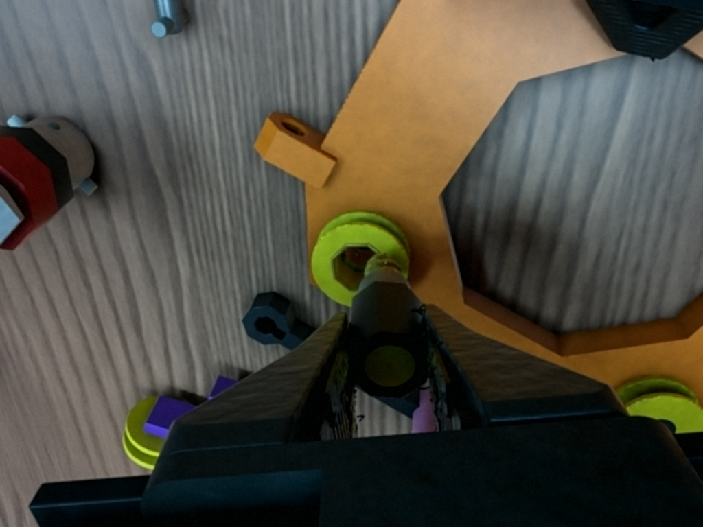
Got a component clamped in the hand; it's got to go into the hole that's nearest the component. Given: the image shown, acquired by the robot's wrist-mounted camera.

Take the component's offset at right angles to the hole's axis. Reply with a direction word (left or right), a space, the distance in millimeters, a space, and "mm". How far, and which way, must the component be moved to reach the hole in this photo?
left 7.7 mm
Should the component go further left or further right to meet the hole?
left
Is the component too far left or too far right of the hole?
right
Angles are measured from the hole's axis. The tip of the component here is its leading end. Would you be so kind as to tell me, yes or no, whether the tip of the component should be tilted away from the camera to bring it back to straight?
No
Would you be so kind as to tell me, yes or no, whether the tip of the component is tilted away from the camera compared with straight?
Yes
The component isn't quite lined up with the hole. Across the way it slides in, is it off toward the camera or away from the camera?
toward
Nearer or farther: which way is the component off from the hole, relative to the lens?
Nearer
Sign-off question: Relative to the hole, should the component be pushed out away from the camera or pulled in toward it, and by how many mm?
Out away from the camera, 6.0 mm
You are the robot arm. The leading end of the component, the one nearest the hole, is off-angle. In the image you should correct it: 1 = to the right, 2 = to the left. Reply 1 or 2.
1
